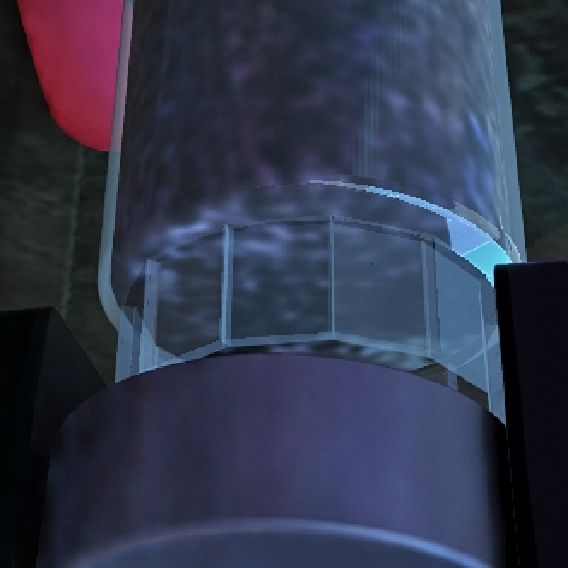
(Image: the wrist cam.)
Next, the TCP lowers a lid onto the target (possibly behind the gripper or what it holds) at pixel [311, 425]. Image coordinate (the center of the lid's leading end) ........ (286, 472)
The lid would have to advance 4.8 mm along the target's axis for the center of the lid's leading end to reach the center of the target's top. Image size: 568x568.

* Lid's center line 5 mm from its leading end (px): (284, 524)
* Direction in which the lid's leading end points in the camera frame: [0.04, -0.78, 0.62]
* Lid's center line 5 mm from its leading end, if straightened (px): (285, 525)
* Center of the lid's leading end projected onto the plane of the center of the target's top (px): (286, 423)
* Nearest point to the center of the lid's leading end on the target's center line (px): (311, 474)
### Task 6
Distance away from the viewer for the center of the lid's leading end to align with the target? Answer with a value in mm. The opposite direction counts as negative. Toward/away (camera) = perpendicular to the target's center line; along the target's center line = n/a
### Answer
0.4
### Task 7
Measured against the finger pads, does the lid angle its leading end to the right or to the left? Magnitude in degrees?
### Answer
0°
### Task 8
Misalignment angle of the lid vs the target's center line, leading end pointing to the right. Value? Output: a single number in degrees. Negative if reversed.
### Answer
1
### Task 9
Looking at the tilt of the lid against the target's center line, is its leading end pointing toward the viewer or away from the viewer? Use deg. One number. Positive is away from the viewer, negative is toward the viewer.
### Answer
4
